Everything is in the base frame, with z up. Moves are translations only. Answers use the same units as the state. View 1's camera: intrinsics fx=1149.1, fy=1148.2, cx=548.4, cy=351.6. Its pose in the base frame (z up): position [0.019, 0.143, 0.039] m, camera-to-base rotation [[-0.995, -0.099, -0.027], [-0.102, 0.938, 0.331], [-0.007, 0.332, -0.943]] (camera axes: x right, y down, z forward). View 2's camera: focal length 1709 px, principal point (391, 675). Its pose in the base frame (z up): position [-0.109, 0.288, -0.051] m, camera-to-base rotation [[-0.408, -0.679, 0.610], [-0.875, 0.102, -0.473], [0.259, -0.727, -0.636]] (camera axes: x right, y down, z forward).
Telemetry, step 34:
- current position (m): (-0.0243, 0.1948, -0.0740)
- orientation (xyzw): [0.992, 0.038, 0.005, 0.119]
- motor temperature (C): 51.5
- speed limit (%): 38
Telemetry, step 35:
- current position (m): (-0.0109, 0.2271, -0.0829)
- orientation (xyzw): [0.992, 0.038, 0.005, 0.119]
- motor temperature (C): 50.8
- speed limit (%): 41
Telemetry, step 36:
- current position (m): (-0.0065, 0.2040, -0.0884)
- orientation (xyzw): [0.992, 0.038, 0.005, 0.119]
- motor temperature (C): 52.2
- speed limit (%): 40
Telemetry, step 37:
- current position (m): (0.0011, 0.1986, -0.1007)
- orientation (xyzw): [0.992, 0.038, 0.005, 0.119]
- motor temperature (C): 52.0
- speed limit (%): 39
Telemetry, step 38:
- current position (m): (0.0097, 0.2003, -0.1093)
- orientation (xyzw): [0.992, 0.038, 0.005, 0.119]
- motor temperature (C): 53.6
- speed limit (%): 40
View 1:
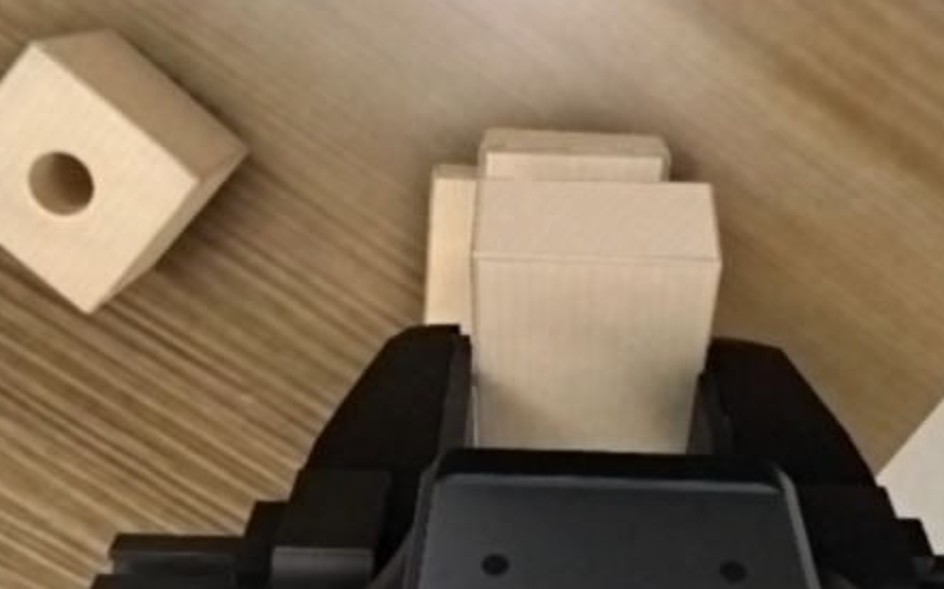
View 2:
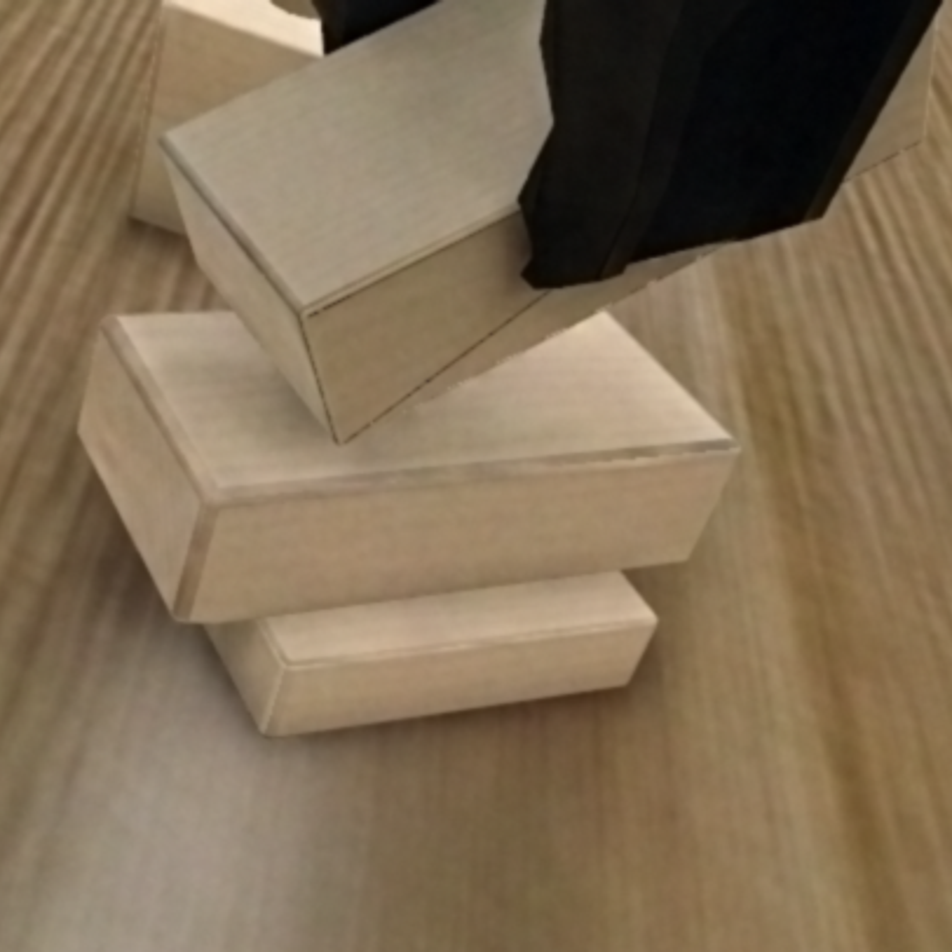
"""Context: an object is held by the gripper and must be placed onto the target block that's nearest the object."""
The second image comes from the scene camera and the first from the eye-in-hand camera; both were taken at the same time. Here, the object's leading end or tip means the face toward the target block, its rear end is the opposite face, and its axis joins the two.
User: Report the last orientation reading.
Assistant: [0.992, 0.038, 0.005, 0.119]
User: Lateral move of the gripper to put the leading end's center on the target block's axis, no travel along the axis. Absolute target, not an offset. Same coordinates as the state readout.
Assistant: (0.0116, 0.2059, -0.1093)
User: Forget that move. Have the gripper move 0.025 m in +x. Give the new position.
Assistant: (0.0347, 0.2003, -0.1093)
